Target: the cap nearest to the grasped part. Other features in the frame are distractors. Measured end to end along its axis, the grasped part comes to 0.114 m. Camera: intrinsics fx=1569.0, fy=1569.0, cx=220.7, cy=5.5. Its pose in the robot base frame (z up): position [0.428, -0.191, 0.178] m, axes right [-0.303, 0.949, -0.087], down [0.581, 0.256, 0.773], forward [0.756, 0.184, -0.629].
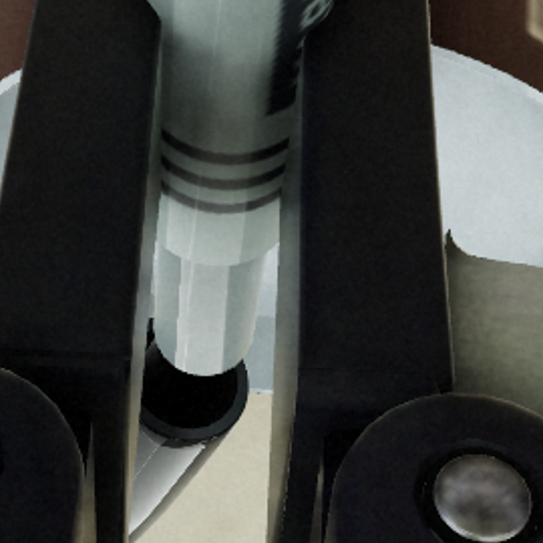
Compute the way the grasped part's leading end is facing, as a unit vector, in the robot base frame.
[0.96, 0.25, -0.09]
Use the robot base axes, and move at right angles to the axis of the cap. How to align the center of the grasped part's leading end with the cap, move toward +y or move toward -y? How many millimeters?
0 mm
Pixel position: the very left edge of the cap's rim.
[129, 367]
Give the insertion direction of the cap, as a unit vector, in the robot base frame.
[1.00, 0.00, 0.01]
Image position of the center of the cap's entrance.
[184, 374]
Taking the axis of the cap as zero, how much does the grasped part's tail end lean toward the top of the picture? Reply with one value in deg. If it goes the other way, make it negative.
-4.3
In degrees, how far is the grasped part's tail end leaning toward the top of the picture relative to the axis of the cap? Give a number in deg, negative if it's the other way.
-4.3
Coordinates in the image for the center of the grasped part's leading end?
[203, 327]
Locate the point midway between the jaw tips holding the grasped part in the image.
[233, 15]
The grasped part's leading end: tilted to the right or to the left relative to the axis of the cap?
Right
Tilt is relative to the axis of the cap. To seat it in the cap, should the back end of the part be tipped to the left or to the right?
right
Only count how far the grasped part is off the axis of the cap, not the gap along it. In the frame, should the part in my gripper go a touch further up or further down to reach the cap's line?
down
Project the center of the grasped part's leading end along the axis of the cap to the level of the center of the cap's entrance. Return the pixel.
[183, 358]
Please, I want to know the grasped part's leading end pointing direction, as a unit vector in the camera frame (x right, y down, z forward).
[-0.05, 0.56, 0.83]
